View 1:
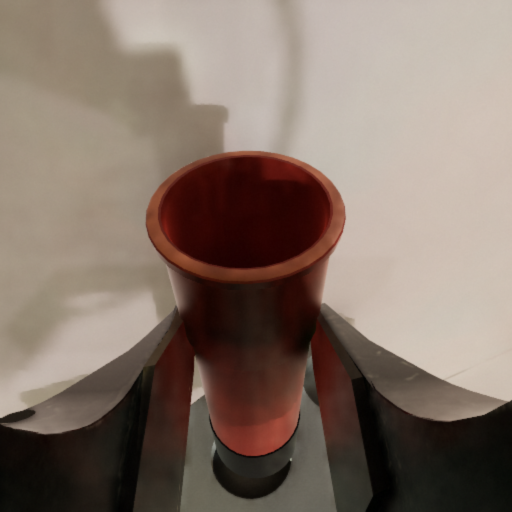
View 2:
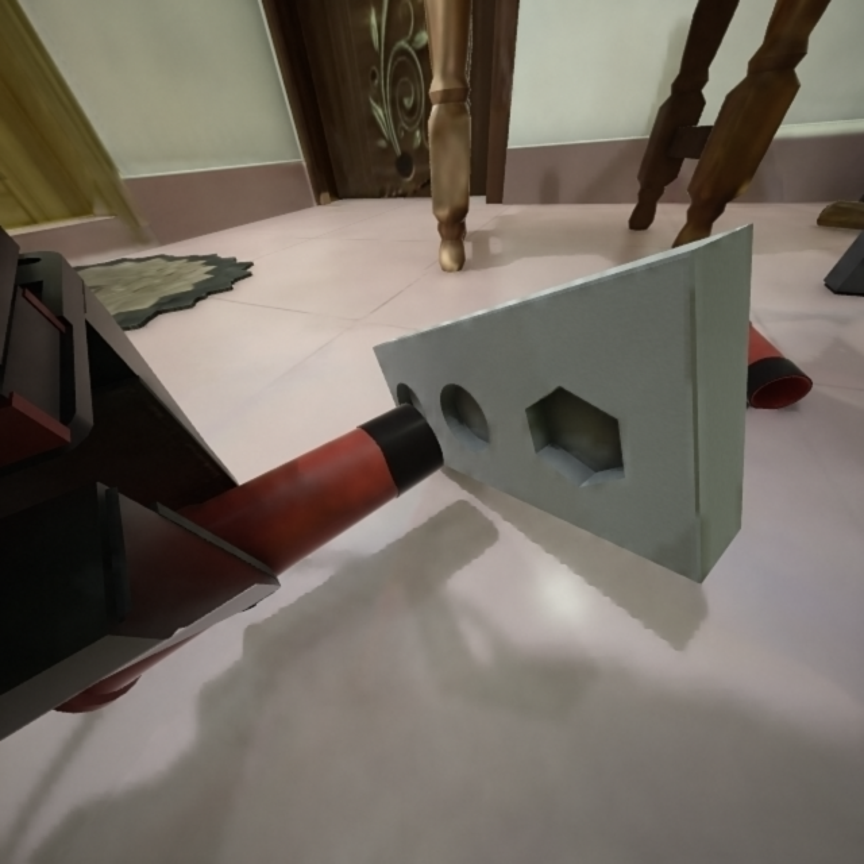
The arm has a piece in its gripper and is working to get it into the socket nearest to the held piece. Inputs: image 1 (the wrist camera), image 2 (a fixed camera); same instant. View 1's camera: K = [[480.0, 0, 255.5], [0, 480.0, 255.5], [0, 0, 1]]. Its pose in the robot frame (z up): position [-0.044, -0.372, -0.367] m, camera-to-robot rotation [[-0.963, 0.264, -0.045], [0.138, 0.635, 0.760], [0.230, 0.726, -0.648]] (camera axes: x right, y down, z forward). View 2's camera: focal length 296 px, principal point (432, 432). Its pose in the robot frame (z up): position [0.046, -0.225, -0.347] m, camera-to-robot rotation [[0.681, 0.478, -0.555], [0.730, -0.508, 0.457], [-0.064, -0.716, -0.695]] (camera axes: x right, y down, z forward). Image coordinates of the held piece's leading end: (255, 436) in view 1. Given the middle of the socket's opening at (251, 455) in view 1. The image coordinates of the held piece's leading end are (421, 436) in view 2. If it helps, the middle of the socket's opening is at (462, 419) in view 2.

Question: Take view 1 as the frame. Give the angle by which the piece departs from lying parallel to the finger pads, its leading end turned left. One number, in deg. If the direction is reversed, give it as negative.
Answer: 0
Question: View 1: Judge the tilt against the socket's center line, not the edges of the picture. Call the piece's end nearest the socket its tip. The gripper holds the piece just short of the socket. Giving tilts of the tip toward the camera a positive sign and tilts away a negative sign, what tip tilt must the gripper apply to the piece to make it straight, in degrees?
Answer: -2°
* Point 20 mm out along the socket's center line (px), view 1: (249, 438)
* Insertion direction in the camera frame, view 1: [0.02, 0.66, 0.75]
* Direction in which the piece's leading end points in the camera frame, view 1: [0.02, 0.69, 0.72]
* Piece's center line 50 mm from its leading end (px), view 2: (320, 494)
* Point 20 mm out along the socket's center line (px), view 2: (429, 437)
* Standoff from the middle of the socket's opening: 22.9 mm
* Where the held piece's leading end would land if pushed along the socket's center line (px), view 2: (459, 415)
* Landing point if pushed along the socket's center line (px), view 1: (256, 455)
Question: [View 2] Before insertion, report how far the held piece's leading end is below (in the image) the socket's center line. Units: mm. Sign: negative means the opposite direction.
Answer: -2.2
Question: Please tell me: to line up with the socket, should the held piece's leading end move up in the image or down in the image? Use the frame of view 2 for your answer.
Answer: Down
